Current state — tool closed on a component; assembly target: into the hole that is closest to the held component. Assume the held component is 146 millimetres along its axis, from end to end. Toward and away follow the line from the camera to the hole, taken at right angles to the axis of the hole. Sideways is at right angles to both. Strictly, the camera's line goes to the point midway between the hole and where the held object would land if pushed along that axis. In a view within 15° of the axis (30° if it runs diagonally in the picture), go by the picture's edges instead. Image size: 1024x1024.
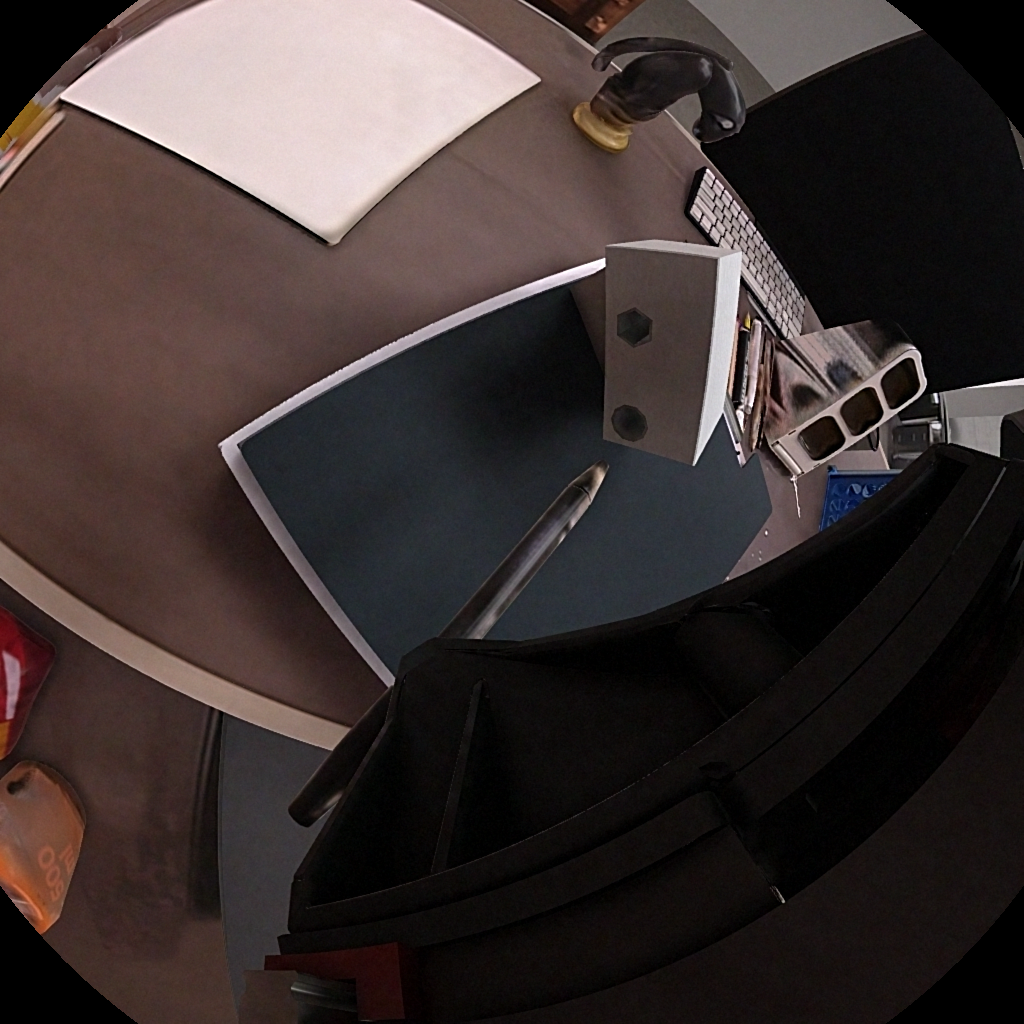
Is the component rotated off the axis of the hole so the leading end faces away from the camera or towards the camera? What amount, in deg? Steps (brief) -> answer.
If it were straight, the component would be seen about 40° from end-on
It's seen about 50° from end-on
Its back end leans 50 - 40 = 10° away from the camera, so its leading end points towards the camera
Answer: 10° towards
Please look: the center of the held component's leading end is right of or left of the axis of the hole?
Right
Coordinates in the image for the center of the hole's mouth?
[629, 423]
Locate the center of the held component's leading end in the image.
[604, 463]
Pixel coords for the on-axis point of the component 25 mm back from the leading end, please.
[566, 510]
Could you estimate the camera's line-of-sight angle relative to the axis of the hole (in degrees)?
34
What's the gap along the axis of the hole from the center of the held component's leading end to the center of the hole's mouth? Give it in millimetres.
30.0 mm
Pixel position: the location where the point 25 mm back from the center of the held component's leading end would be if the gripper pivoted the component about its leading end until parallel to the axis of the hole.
[569, 501]
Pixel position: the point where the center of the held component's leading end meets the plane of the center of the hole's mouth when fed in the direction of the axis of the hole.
[635, 429]
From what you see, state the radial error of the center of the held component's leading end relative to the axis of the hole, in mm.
3.4
